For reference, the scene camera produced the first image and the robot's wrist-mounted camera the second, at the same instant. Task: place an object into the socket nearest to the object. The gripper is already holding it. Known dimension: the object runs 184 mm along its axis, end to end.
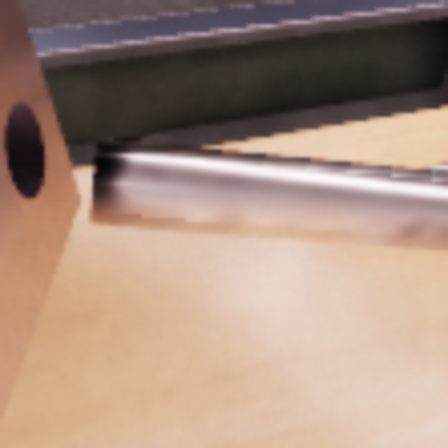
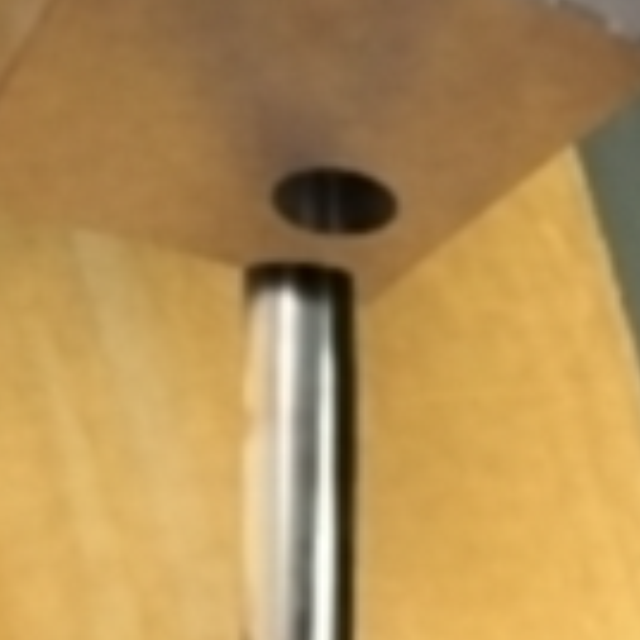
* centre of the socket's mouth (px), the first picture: [26, 151]
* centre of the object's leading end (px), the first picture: [92, 181]
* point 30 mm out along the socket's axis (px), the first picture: [358, 123]
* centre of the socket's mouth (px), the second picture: [334, 202]
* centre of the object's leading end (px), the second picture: [298, 273]
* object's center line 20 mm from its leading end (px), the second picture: [296, 527]
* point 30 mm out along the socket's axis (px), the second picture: [336, 549]
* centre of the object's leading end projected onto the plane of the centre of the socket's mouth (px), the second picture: [298, 215]
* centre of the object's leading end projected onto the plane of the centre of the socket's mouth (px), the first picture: [31, 186]

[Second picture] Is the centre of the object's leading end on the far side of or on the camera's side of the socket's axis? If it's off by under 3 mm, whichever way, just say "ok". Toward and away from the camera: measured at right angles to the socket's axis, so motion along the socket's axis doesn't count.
ok

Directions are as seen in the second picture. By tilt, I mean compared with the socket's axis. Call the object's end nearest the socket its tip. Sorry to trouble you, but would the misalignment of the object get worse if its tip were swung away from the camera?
No

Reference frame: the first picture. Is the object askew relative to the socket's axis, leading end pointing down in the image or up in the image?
up

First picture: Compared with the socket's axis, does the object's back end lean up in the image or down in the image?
down

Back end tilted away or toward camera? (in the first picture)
away
